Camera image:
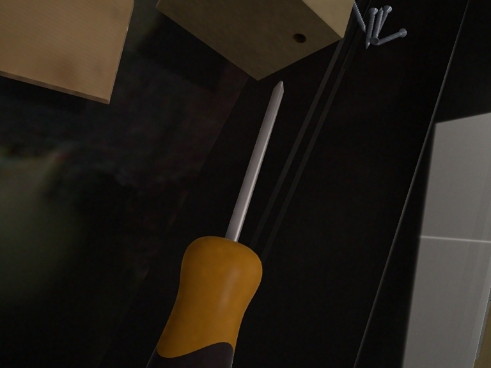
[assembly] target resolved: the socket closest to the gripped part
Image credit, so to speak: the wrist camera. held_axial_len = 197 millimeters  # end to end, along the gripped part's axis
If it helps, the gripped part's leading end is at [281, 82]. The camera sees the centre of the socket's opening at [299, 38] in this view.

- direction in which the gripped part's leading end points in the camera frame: [0.28, -0.84, 0.46]
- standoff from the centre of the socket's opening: 23.4 mm
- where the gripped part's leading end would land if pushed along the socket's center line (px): [294, 42]
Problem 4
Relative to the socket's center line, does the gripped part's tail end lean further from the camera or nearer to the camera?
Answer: nearer
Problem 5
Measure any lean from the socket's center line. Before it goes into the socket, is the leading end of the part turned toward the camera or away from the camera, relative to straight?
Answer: away
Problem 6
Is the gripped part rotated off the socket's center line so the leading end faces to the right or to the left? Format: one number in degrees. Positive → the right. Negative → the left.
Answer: -0.7
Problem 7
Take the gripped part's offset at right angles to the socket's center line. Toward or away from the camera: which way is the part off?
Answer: Away from the camera
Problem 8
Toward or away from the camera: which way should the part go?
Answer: Toward the camera
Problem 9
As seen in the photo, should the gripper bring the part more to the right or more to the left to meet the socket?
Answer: It should bring it more to the right.
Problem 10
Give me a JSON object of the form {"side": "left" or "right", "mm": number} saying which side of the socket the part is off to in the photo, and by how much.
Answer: {"side": "left", "mm": 1.6}
